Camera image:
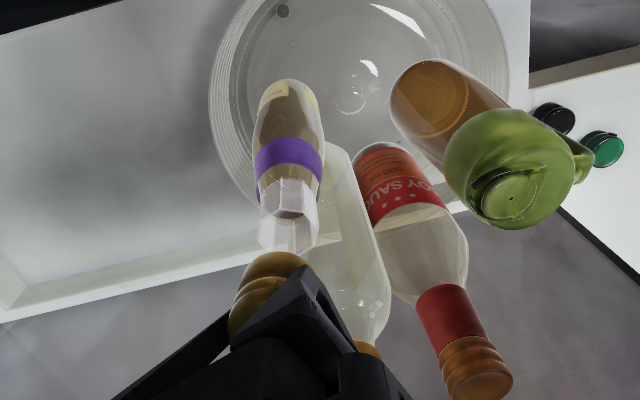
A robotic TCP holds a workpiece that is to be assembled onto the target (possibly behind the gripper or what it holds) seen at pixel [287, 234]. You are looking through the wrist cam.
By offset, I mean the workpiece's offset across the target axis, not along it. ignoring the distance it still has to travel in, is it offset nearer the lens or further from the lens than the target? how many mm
further from the lens, 19.9 mm
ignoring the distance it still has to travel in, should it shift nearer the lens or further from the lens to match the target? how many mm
nearer the lens, 19.9 mm
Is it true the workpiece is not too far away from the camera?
No
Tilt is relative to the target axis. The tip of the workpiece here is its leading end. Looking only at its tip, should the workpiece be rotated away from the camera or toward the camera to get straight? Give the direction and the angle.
Toward the camera, 8°
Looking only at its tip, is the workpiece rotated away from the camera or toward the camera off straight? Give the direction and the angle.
Away from the camera, 8°
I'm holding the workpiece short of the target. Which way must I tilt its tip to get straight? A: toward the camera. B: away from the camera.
A
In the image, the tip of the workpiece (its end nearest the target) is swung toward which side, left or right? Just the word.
right
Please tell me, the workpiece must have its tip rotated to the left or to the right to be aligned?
To the left.
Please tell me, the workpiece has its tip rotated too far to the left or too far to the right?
Too far to the right.
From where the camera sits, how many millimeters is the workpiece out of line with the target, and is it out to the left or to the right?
2.9 mm, to the left
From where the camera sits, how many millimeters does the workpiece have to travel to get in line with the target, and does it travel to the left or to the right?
2.9 mm, to the right
